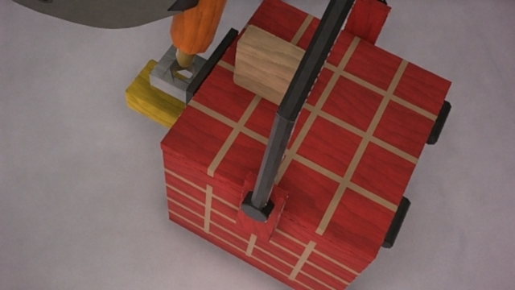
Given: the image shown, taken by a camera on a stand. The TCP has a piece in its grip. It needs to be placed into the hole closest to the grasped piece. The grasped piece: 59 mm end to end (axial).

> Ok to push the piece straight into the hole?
Not yet. Tilt the piece's upper end 10° left and 3° farther from the camera, pivoting on its bottom. Then slide it straight in.
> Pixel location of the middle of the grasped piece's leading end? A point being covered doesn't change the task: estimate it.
(183, 63)
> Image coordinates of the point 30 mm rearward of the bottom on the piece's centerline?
(199, 9)
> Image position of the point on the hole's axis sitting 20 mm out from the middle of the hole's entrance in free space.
(182, 31)
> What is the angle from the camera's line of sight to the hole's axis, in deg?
36°
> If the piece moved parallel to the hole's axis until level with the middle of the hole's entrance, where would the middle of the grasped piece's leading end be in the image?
(183, 69)
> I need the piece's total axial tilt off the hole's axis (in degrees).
10°
